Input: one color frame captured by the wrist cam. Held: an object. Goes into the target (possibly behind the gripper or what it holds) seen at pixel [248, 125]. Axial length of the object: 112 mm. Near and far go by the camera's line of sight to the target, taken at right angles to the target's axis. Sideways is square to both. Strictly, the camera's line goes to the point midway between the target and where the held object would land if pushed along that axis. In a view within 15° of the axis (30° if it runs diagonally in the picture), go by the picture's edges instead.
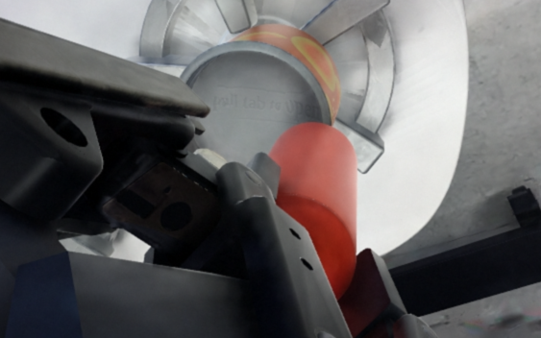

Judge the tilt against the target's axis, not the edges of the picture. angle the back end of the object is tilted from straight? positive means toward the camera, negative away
+5°
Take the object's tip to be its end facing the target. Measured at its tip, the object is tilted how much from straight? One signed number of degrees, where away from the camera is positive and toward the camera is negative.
+5°
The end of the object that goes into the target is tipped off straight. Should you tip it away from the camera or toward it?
toward
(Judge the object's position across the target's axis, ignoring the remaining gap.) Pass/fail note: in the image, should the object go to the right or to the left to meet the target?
To the left
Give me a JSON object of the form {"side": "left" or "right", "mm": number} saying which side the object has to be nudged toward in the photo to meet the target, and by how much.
{"side": "left", "mm": 30}
